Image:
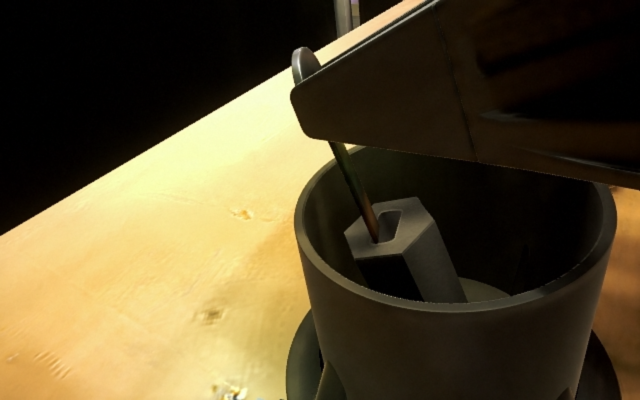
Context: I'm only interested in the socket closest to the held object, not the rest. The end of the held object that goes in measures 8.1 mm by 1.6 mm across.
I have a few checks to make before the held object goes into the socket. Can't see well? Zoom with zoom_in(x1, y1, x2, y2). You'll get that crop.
zoom_in(300, 180, 460, 340)
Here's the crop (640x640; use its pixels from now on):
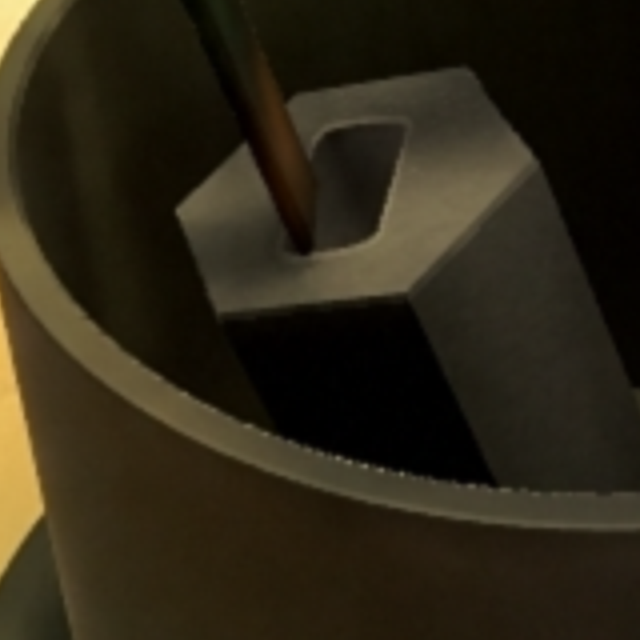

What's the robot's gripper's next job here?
Swing the held object's tail end 3° left, pivoting on its leading end. Turn it 10° clockwise, as seen from its tail end. Move the held object 3.4 mm right and 2.9 mm away from the camera. Then slide it straight in.

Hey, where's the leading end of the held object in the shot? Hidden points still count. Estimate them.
[310, 222]

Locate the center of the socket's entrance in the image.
[345, 185]

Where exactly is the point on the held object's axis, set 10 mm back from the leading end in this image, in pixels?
[263, 113]

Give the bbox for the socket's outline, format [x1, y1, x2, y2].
[282, 122, 406, 254]

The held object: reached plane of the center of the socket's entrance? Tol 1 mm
yes

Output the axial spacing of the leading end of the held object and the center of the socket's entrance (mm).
0.5

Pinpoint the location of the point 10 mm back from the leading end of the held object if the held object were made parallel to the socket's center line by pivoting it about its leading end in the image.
[256, 113]

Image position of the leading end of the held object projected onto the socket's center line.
[343, 180]
